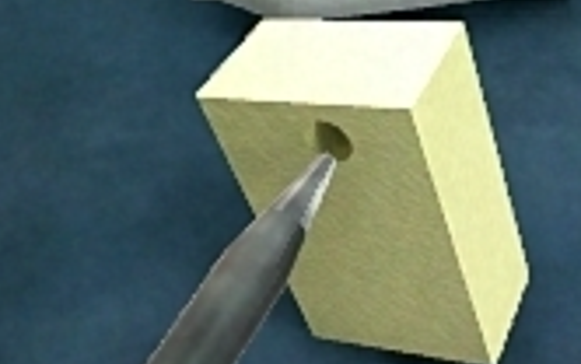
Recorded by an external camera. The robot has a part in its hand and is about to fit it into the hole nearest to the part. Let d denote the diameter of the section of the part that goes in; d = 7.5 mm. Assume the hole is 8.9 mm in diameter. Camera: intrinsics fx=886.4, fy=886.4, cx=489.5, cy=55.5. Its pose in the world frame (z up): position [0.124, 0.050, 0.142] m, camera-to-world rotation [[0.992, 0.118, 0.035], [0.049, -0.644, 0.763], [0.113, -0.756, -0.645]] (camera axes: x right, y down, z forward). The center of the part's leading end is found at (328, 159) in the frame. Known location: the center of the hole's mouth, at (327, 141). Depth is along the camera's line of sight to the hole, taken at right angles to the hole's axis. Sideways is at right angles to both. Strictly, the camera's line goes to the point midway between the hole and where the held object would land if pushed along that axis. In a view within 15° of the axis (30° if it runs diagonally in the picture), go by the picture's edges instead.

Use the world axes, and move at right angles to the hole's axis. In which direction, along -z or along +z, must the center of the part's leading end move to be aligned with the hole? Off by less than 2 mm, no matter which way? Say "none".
-z

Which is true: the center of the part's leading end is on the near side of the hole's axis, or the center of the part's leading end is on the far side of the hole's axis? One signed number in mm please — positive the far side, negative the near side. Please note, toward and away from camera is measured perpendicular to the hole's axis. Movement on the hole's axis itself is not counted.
-3.6

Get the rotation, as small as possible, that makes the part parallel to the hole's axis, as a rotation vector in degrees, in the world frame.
[-6, 2, 3]

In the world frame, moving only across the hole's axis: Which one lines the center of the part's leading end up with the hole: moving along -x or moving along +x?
-x

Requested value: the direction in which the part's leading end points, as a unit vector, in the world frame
[0.31, 0.94, 0.11]

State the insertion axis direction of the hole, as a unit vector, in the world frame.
[0.27, 0.96, 0.00]

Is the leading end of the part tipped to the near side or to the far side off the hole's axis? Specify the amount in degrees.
7 deg to the near side

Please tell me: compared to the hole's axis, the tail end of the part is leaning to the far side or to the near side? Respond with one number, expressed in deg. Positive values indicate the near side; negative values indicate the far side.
-7
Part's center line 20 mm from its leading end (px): (258, 263)
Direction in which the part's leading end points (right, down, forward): [0.37, -0.66, 0.66]
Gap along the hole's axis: 5.6 mm
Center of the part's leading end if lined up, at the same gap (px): (311, 164)
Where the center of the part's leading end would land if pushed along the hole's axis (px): (344, 135)
